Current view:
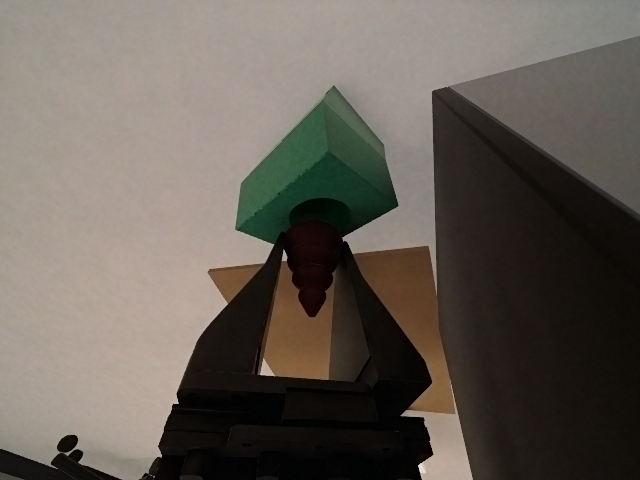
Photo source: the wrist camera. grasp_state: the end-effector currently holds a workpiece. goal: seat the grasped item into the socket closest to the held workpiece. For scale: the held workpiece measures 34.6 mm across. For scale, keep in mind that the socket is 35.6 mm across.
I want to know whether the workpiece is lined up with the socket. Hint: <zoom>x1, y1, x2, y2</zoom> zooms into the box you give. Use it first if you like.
<zoom>220, 170, 400, 350</zoom>
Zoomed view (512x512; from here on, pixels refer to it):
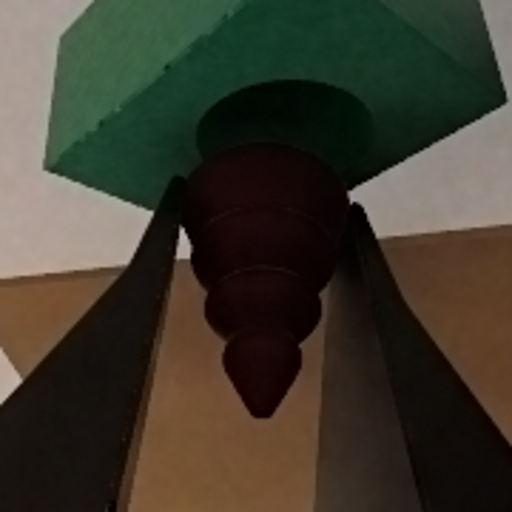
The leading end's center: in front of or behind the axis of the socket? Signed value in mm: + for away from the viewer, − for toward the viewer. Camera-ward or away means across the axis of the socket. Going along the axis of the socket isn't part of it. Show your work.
Leading end at x=264, y=188, socket at x=285, y=138
Gap along the axis ≈ 4.4 mm
Pushed straight in, it lands at x=263, y=170
Its miss has a component of 30.2 px away from the viewer
Scale that way ≈ 2.79 px/mm
Offset = 30.2 / 2.79 = 10.8 mm
So: 10.8
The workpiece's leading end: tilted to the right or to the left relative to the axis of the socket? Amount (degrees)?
Right, 3°
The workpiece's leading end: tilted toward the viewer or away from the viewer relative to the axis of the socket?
Away
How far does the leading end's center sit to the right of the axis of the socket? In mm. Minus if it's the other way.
-4.9
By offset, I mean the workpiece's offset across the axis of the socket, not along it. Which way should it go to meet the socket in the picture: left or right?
Right
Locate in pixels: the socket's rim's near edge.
x=282, y=80
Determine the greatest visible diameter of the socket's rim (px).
179 px
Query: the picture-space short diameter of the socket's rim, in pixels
107 px
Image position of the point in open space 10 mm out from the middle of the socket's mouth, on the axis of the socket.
x=289, y=180
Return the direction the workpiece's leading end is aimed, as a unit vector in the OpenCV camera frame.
[-0.01, -0.72, 0.70]
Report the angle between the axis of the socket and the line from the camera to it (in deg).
54°
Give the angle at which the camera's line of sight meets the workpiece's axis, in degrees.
45°
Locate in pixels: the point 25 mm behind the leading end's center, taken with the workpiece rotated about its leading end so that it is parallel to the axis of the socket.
x=271, y=298
